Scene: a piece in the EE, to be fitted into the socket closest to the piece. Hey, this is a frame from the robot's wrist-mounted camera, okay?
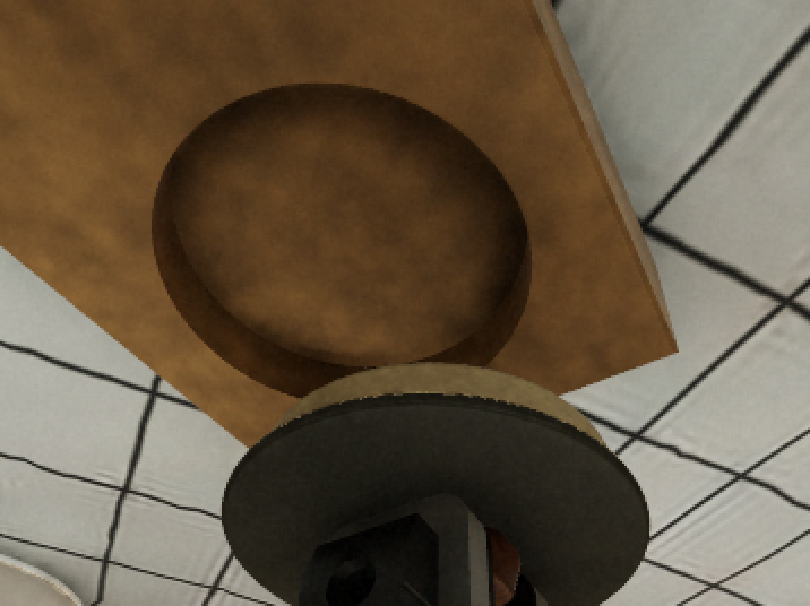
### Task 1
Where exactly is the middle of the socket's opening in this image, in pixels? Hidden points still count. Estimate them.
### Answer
(344,280)
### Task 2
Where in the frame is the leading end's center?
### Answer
(436,489)
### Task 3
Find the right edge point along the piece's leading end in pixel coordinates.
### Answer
(606,507)
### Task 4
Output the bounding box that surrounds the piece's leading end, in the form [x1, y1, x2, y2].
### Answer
[261, 357, 614, 578]
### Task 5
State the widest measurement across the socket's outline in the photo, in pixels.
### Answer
386 px
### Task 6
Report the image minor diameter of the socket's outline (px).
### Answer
317 px
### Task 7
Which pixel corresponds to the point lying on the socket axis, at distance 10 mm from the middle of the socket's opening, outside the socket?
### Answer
(338,319)
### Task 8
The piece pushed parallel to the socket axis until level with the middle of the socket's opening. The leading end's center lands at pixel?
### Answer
(441,343)
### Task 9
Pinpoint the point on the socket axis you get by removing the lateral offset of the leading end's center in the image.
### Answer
(320,428)
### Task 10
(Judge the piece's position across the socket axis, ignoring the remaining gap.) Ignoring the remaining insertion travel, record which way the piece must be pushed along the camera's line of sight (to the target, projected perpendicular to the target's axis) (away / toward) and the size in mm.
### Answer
Toward, 11 mm
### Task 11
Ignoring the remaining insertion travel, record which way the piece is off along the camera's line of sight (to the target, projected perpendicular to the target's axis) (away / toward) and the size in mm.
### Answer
Away, 11 mm
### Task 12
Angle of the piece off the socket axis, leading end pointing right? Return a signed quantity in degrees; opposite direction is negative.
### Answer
+1
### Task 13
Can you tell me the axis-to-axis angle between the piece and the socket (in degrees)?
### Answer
1°
